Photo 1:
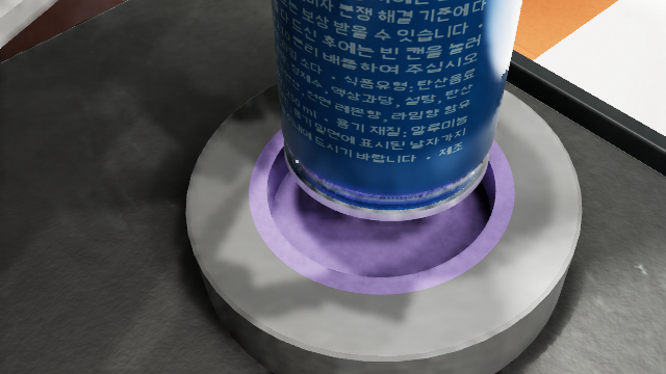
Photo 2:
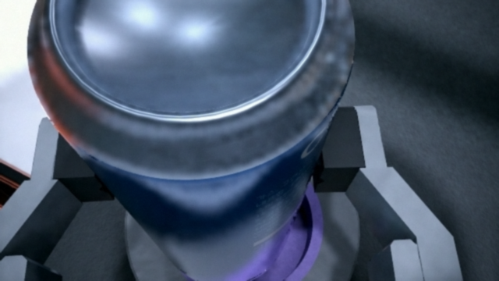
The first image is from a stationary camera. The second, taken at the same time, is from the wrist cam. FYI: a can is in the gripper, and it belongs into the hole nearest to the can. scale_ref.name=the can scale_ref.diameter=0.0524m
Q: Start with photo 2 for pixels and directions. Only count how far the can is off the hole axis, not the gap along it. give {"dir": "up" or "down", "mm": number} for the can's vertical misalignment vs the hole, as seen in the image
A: {"dir": "down", "mm": 2}

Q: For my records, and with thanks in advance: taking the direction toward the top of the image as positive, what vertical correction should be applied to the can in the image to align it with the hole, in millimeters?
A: +2 mm

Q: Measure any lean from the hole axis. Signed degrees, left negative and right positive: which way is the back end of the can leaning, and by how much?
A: -5°

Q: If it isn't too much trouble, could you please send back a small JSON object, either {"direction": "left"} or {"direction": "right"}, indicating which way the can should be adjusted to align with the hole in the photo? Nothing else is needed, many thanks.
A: {"direction": "right"}

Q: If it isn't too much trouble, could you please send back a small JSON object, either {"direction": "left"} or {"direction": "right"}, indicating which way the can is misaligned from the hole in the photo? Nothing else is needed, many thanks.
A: {"direction": "left"}
